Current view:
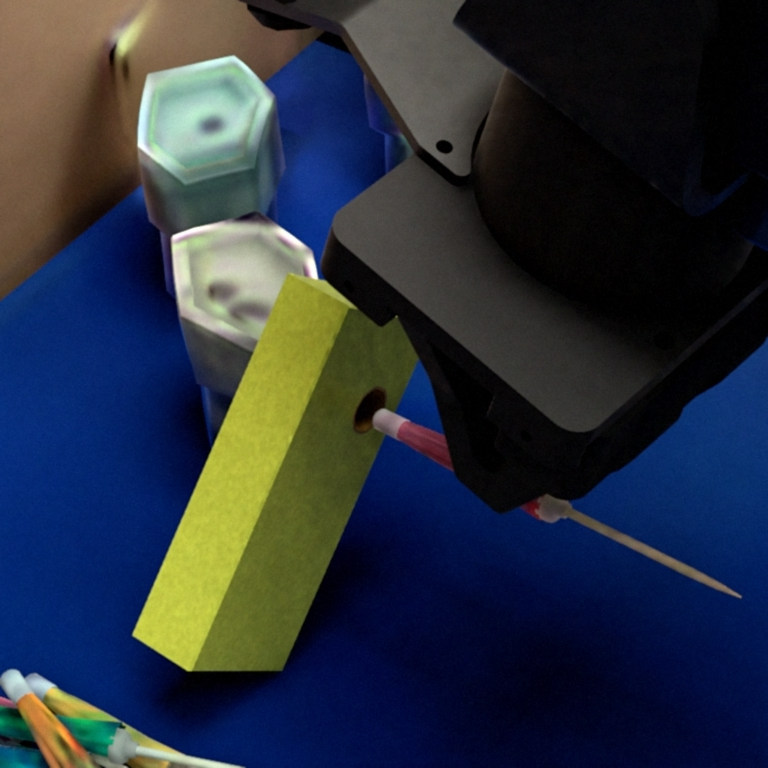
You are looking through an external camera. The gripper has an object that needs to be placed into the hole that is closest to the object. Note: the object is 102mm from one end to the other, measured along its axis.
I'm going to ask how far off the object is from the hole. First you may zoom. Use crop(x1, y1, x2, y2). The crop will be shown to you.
crop(300, 380, 440, 520)
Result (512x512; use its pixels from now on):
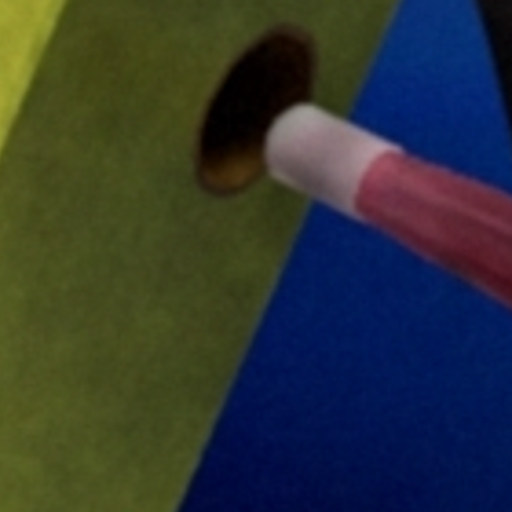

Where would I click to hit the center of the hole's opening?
(255, 110)

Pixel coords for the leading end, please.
(281, 136)

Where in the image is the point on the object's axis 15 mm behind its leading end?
(463, 226)

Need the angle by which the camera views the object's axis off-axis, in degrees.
57 deg

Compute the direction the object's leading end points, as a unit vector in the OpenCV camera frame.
[-0.75, -0.36, 0.55]

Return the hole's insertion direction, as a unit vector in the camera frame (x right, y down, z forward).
[-0.76, -0.42, 0.50]

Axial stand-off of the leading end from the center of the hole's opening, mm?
2 mm

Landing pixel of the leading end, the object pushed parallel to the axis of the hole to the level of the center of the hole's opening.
(262, 125)

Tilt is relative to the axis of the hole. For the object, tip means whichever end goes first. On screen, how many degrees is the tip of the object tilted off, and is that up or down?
2°, down

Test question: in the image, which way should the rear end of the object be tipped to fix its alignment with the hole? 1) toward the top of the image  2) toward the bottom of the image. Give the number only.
2

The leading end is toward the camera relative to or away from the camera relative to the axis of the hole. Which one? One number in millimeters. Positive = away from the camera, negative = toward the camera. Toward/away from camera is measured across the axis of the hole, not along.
2

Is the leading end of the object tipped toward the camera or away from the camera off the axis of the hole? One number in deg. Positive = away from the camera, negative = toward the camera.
4

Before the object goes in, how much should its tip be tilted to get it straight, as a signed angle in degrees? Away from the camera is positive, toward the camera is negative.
-4°

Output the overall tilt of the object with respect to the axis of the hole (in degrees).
4 deg
